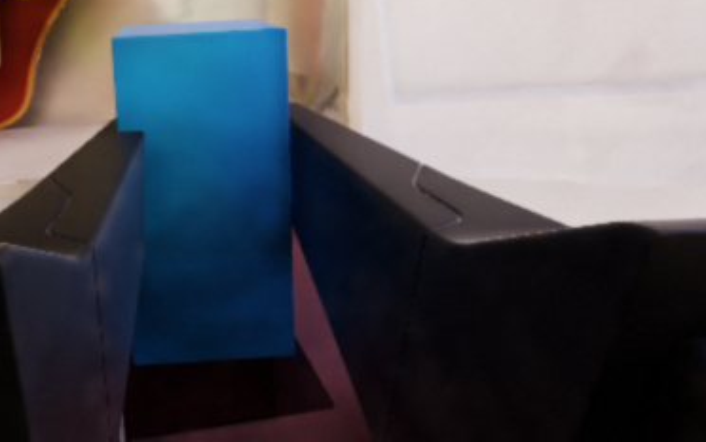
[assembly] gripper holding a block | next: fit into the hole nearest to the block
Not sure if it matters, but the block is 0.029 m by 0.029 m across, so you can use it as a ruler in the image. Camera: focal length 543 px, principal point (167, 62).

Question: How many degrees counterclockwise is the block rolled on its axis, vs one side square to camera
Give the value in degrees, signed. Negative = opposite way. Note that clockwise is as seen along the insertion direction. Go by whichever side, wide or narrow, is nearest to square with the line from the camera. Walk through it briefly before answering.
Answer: Across its leading end, its midline runs from (136, 318) to (277, 309)
Square to the camera, that would run from (136, 315) to (278, 312)
So it's rolled about 4° counterclockwise
Answer: 4
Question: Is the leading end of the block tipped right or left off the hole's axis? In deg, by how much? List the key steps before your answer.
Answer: Leading end at (207, 313)
50 mm back along its center line: (195, 72)
If it were straight, that would be at (191, 72)
The difference has a component of 3.7 px right
At about 5.2 px/mm, that's 3.7 / 5.2 = 0.7 mm
Its tail end leans asin(0.7 / 50) = 1° that way, so its leading end points left
Answer: 1° left
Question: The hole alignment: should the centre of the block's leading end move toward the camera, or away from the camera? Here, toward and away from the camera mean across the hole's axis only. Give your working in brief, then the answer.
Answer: Leading end at (207, 313), hole at (208, 353)
Gap along the axis ≈ 0.6 mm
Pushed straight in, it lands at (207, 316)
Its miss has a component of 36.8 px away from the camera
Scale that way ≈ 3.22 px/mm
Offset = 36.8 / 3.22 = 11.4 mm
Answer: toward
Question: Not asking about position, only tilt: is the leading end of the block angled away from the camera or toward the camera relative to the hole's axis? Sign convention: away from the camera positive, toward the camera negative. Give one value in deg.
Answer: 0
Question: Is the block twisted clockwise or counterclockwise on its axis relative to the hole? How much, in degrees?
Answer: 6° clockwise
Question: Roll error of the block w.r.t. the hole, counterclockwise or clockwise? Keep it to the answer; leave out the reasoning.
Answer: clockwise
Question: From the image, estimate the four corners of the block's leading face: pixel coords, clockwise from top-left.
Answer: (138, 280), (263, 272), (295, 357), (133, 367)
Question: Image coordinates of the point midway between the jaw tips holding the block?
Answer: (204, 130)
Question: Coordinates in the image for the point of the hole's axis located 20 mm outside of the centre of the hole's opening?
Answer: (202, 250)
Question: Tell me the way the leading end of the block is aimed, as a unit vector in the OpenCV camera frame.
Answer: [0.05, 0.99, 0.13]
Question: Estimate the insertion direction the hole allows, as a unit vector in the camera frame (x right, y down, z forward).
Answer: [0.07, 0.99, 0.13]
